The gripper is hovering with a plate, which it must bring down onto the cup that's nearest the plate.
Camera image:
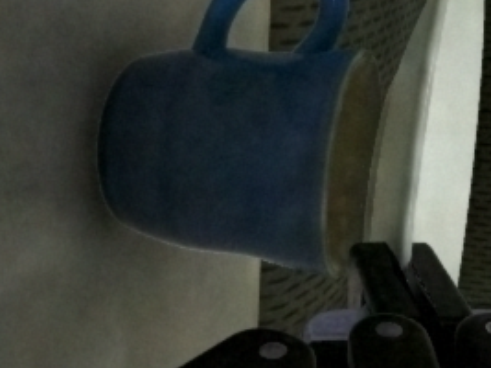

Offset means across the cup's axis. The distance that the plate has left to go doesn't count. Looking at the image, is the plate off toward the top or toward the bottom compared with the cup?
It's off toward the bottom of the image.

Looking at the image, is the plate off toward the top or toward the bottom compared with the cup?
It's off toward the bottom of the image.
